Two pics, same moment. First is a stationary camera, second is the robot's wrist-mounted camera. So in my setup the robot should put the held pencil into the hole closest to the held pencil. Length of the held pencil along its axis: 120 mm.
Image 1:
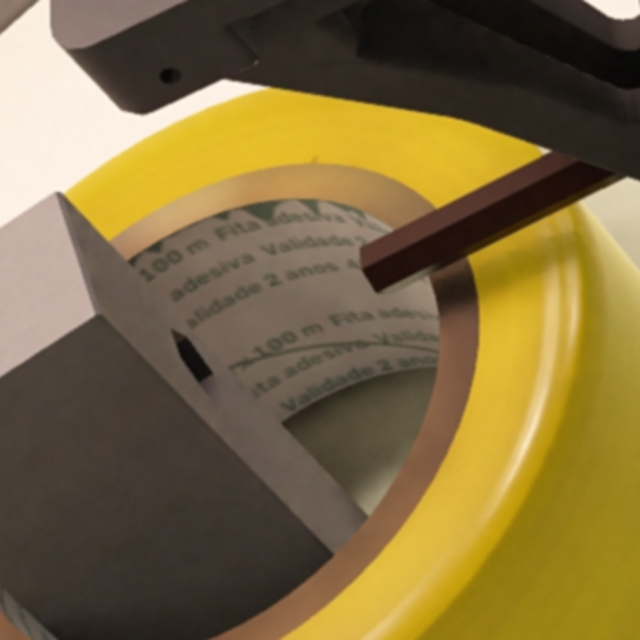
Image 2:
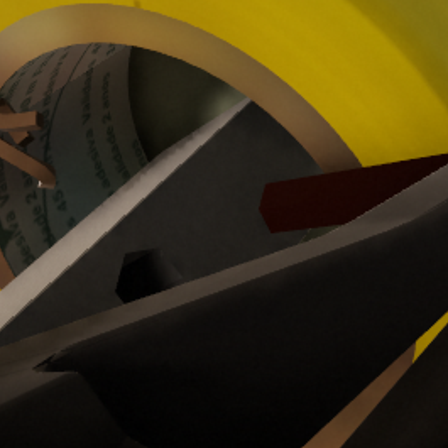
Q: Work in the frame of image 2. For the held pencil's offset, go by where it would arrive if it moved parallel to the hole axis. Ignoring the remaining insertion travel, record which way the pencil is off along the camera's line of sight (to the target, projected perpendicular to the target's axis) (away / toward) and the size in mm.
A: Away, 3.1 mm
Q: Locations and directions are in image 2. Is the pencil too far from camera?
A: Yes
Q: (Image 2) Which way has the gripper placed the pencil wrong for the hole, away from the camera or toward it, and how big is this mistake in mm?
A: Away from the camera, 3.1 mm.
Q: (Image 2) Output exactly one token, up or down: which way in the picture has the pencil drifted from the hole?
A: up
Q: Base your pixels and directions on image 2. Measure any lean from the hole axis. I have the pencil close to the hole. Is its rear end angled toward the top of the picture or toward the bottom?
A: Bottom
